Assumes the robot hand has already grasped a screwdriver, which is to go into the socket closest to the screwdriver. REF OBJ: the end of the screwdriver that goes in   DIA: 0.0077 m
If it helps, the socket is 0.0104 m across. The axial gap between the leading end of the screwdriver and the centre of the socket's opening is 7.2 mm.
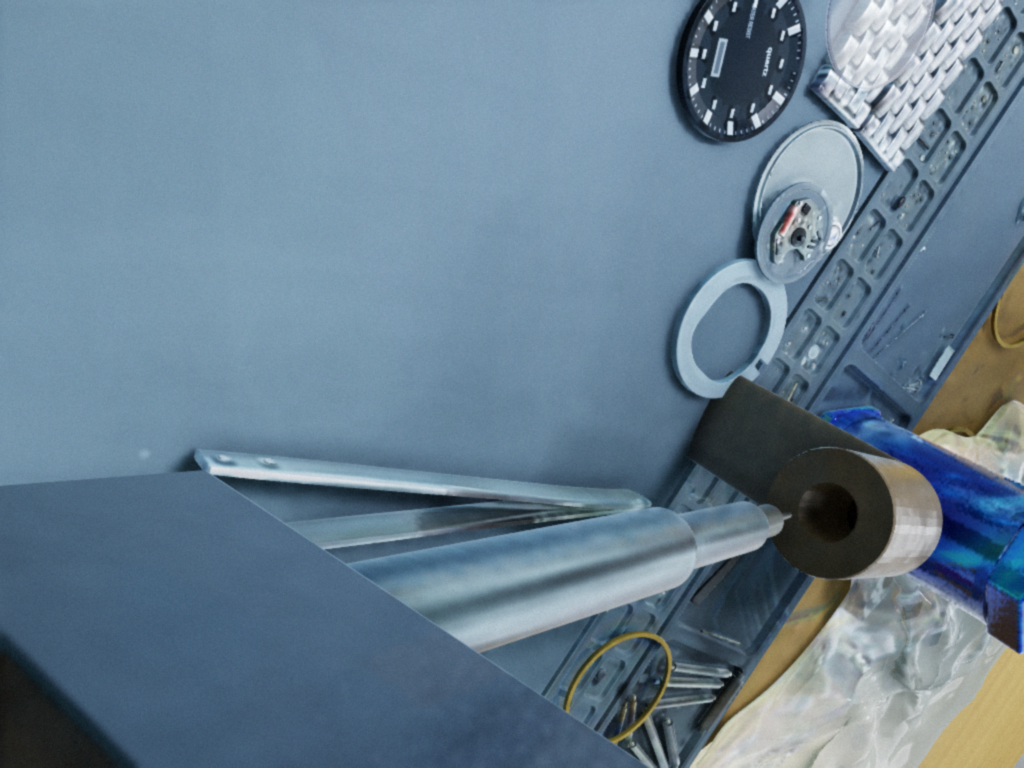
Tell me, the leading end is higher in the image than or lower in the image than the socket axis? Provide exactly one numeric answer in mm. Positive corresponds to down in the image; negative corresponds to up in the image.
+0.9
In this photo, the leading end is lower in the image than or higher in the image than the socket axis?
Lower
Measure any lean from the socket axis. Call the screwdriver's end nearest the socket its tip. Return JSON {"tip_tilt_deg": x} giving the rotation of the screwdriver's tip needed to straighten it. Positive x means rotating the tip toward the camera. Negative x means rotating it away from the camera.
{"tip_tilt_deg": 1.7}
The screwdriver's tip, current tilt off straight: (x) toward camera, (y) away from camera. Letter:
y
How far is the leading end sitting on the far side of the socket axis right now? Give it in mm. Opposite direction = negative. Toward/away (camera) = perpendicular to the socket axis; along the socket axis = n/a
+3.9
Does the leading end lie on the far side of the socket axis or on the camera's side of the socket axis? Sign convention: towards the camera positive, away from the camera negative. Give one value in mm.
-3.9
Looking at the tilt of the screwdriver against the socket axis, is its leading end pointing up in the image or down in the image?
Up
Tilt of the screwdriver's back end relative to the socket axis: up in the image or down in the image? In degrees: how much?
6.9° down
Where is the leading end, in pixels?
[789, 515]
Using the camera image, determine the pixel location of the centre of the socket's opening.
[827, 512]
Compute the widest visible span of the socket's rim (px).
61
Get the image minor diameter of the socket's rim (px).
58
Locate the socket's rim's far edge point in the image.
[798, 510]
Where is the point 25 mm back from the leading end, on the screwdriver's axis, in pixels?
[727, 530]
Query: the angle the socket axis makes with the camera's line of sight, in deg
20.3
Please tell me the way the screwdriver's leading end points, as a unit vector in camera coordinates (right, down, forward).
[0.59, 0.01, 0.81]
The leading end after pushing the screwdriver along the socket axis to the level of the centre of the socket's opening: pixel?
[805, 516]
